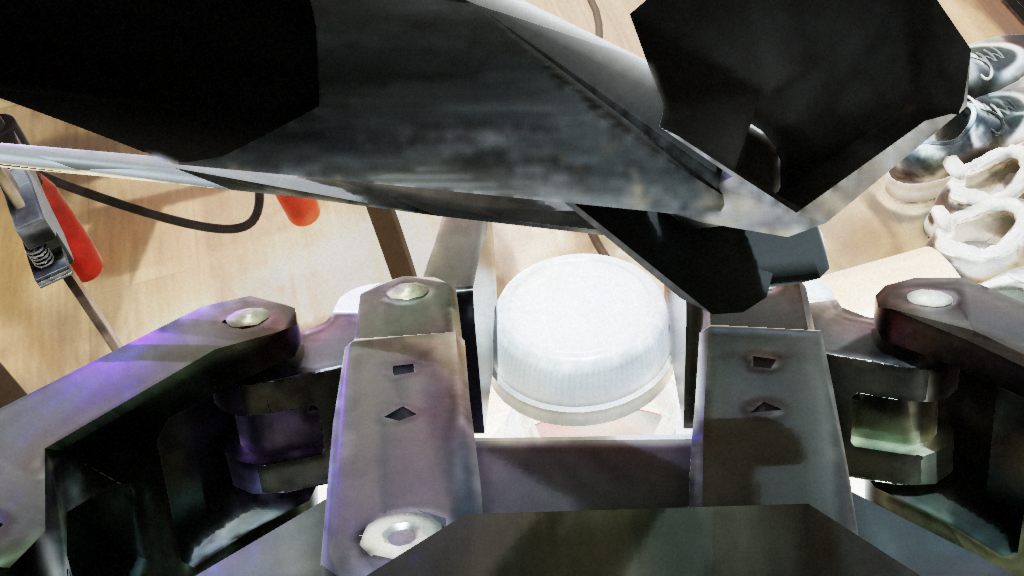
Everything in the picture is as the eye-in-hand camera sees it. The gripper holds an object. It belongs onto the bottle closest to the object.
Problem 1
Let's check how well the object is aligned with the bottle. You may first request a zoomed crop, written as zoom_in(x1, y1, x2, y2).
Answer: zoom_in(440, 240, 740, 540)
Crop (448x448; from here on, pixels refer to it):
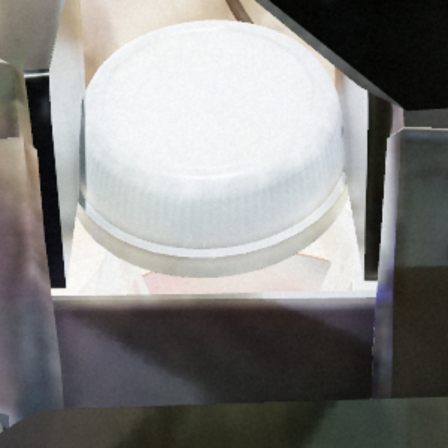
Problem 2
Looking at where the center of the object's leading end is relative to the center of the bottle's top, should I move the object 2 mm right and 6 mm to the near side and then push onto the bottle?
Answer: No. Tilt the object's back end 2 degrees left and 11 degrees to the near side, pivoting on its lower end. Then make that move, and slide it straight on.
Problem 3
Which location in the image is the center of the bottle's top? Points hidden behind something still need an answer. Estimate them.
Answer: (233, 245)
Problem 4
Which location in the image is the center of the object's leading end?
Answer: (210, 175)
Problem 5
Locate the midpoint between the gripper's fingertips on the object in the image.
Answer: (205, 32)
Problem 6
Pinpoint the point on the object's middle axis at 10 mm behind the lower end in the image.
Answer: (207, 105)
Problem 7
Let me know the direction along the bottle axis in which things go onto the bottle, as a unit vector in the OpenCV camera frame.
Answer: [0.11, 0.61, 0.79]
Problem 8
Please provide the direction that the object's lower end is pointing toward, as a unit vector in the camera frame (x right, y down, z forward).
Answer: [0.07, 0.75, 0.66]
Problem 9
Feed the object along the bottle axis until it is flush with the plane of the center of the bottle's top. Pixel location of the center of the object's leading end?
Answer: (212, 200)
